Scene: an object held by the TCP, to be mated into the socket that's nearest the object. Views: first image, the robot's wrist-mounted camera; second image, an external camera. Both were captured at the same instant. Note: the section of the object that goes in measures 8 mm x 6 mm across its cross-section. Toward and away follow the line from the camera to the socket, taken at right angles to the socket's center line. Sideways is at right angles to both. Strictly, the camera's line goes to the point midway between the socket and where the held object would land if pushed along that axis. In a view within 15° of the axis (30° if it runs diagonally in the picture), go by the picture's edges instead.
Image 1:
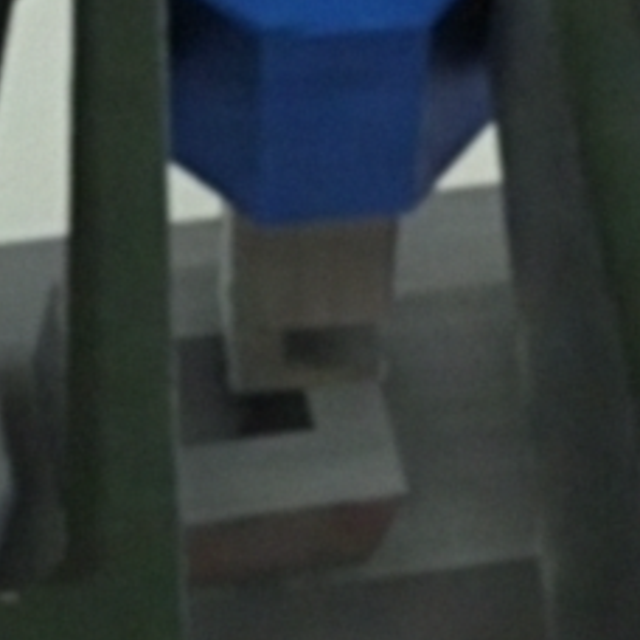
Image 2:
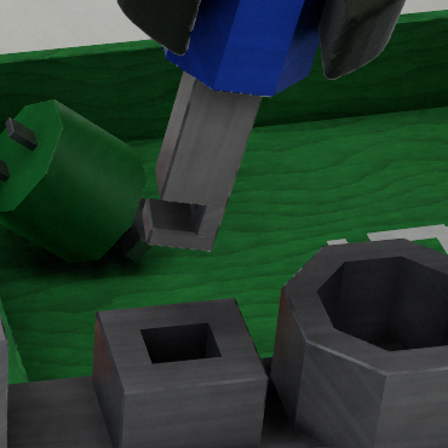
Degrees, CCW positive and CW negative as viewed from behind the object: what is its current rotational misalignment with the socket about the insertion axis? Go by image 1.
-7°
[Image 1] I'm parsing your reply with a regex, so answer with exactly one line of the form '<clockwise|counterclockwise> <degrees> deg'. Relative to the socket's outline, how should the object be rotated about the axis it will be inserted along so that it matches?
counterclockwise 7 deg
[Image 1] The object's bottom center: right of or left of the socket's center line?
Right
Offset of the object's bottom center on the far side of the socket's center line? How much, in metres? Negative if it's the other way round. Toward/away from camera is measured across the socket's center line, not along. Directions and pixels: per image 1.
-0.0023
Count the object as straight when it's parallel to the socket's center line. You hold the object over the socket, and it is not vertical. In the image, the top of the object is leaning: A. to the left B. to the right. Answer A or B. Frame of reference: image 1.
A
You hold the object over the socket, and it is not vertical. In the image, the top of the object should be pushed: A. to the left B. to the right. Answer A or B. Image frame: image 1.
B
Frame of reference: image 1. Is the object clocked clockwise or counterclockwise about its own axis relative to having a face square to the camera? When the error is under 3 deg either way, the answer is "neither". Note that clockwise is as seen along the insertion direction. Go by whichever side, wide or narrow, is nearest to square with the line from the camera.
Counterclockwise
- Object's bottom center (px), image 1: (301, 338)
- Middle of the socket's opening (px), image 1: (229, 385)
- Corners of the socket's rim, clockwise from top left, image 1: (143, 341), (289, 322), (316, 431), (168, 451)
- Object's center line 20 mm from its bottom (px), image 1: (309, 143)
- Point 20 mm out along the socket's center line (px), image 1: (294, 237)
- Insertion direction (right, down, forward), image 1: [-0.06, 0.51, 0.86]
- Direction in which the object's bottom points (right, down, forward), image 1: [0.10, 0.57, 0.82]
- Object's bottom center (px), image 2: (176, 233)
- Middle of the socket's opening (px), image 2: (180, 343)
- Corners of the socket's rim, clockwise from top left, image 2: (139, 329), (208, 322), (222, 357), (151, 364)
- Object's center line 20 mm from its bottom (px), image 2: (218, 98)
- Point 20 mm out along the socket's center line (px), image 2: (192, 209)
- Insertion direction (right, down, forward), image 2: [-0.02, 0.76, 0.65]
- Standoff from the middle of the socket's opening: 0.0143 m
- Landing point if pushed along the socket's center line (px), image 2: (168, 326)
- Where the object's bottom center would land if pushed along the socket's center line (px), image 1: (254, 438)
